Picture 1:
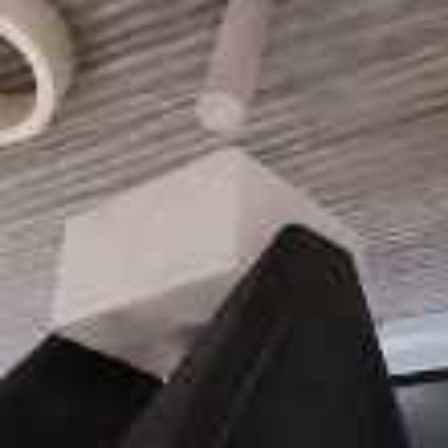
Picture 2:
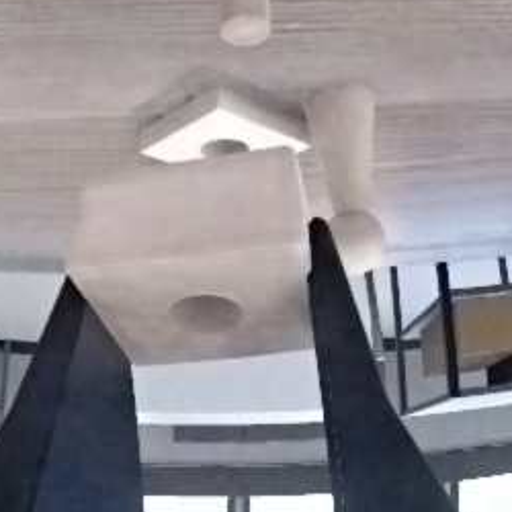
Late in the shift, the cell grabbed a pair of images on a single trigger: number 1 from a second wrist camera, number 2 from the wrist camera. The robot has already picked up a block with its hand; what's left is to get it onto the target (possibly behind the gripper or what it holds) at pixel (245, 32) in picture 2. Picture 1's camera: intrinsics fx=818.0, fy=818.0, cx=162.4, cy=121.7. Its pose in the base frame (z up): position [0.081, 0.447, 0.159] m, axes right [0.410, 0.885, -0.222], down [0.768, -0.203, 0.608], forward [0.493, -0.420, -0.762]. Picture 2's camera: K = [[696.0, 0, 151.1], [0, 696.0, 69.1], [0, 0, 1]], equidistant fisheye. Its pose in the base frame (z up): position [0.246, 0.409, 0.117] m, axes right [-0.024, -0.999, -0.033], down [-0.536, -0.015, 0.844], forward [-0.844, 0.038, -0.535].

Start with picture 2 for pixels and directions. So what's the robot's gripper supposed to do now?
Swing the block's rear end 18 deg away from the camera, pivoting on its leading end. Move the block 6.5 mm right and 2.5 mm towards the camera. Then guide it straight on.
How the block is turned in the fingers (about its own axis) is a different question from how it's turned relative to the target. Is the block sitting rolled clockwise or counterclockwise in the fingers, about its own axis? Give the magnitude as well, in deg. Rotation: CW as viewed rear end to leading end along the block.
0 deg
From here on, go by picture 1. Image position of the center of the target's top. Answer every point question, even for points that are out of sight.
[220, 113]
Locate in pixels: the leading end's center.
[214, 229]
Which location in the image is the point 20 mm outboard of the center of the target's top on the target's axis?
[198, 193]
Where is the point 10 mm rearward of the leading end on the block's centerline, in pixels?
[212, 299]
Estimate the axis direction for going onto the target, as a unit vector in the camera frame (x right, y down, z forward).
[0.22, -0.61, 0.76]
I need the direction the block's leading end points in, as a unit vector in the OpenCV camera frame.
[0.06, -0.81, 0.59]
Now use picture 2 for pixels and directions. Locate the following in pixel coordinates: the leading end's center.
[207, 223]
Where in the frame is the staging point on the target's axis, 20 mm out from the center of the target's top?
[250, 140]
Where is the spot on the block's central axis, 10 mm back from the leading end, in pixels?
[206, 280]
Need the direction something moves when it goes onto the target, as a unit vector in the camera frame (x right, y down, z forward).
[0.03, -0.84, 0.54]
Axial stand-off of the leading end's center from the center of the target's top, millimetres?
32.1 mm
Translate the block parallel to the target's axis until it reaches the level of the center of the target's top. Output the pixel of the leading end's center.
[206, 42]
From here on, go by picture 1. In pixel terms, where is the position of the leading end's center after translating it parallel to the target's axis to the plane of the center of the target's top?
[248, 91]
